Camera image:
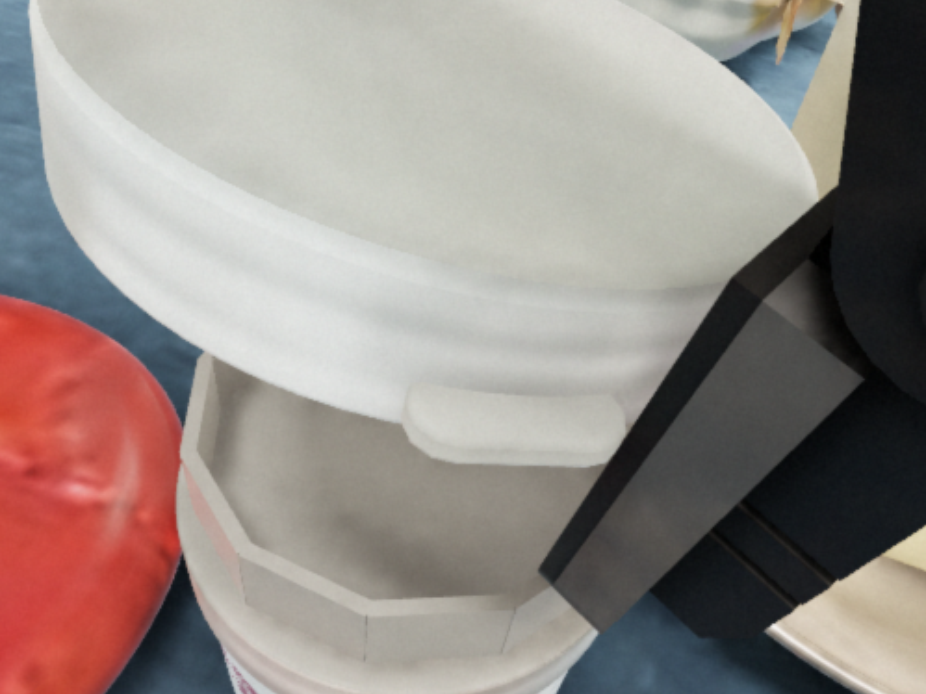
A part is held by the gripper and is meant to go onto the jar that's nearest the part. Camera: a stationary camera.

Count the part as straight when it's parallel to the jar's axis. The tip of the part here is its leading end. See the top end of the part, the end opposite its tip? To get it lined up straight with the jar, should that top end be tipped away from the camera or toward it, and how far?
Toward the camera, 3 degrees.
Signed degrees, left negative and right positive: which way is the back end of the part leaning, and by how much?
+8°
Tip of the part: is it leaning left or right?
Left.
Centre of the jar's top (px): (425, 401)
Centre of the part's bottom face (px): (433, 182)
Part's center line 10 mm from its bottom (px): (466, 57)
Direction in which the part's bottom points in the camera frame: [-0.28, 0.71, 0.65]
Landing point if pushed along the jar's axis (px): (413, 398)
